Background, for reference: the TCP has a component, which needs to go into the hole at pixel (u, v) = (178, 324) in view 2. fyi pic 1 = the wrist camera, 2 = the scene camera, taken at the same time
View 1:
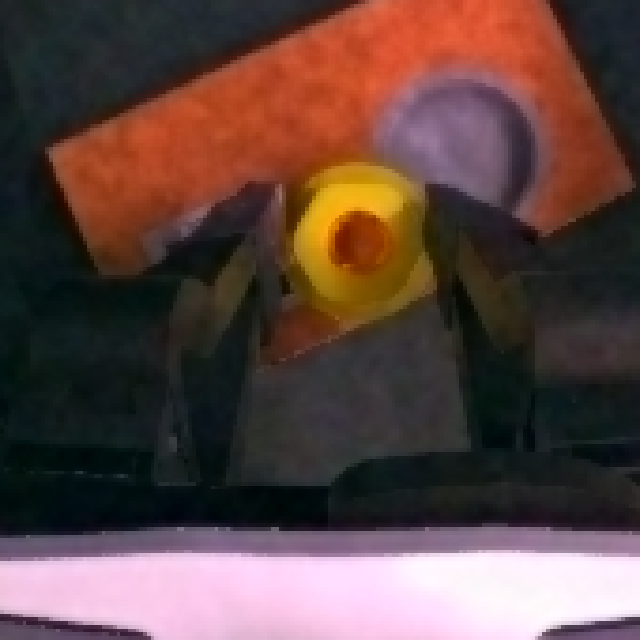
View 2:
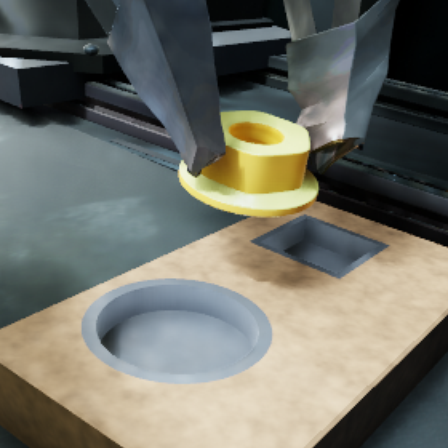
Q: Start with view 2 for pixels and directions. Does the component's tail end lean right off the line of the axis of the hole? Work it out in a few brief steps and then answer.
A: Leading end at (248, 184)
10 mm back along its center line: (254, 143)
If it were straight, that would be at (252, 142)
The difference has a component of 2.0 px right
At about 4.21 px/mm, that's 2.0 / 4.21 = 0.5 mm
Its tail end leans asin(0.5 / 10) = 3° that way, so its leading end points left
So: Yes
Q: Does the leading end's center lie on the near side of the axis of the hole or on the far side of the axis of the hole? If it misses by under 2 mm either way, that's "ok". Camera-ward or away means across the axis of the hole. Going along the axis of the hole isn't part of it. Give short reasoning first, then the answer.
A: Leading end at (248, 184), hole at (178, 324)
Gap along the axis ≈ 24.9 mm
Pushed straight in, it lands at (238, 274)
Its miss has a component of 55.3 px to the far side
Scale that way ≈ 1.99 px/mm
Offset = 55.3 / 1.99 = 27.8 mm
So: Far side
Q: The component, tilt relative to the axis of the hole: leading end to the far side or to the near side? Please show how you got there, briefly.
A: If it were straight, the component would be seen about 70° from end-on
It's seen about 66° from end-on
Its tail end leans 70 - 66 = 4° to the near side, so its leading end points to the far side
So: Far side
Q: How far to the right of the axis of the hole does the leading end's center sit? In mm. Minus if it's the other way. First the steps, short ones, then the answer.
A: Leading end at (248, 184), hole at (178, 324)
Gap along the axis ≈ 24.9 mm
Pushed straight in, it lands at (238, 274)
Its miss has a component of 55.7 px right
Scale that way ≈ 3.92 px/mm
Offset = 55.7 / 3.92 = 14.2 mm
So: 14.2
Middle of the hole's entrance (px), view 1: (461, 157)
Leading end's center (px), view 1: (358, 241)
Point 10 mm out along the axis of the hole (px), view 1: (465, 157)
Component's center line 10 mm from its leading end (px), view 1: (358, 242)
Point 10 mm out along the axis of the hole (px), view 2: (179, 287)
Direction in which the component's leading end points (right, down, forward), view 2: [-0.13, 0.72, 0.68]
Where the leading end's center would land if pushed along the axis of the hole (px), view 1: (357, 231)
